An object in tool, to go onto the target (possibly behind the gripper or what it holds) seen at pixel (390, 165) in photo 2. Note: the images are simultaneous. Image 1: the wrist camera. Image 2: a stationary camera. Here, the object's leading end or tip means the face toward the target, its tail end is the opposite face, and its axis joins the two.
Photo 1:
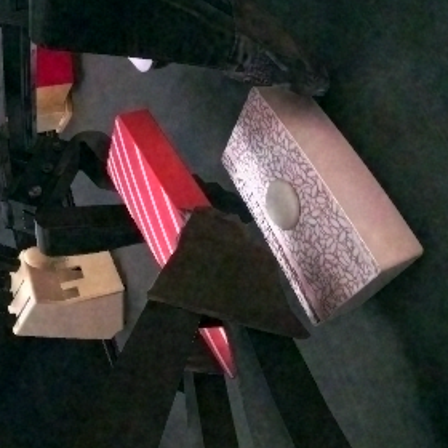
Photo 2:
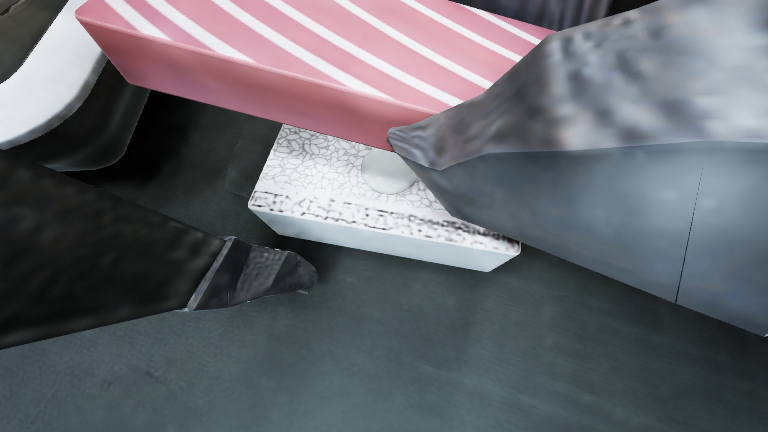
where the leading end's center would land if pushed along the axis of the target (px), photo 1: [275, 212]
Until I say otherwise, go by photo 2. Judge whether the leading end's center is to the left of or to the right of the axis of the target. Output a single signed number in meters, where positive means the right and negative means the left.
0.000
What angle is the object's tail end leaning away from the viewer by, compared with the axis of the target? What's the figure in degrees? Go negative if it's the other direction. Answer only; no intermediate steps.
+1
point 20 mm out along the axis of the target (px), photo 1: [221, 218]
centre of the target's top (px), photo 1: [279, 205]
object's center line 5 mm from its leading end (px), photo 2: [395, 66]
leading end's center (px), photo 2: [390, 92]
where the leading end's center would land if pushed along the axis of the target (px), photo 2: [389, 175]
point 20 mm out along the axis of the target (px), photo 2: [390, 107]
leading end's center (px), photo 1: [198, 230]
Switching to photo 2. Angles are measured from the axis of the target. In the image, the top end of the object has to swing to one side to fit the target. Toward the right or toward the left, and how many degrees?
Toward the left, 8°
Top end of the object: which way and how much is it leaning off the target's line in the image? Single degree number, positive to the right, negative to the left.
8°
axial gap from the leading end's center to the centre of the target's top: 0.026 m
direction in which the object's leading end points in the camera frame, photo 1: [0.78, -0.32, 0.53]
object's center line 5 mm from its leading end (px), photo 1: [183, 236]
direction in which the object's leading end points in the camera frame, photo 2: [-0.13, 0.40, 0.91]
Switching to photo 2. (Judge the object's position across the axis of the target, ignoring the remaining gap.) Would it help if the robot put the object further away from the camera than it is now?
Yes
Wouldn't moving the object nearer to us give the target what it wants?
No
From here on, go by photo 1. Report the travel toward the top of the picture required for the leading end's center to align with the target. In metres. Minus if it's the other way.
+0.002
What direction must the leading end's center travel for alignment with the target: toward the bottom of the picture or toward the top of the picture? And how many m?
up, 0.002 m
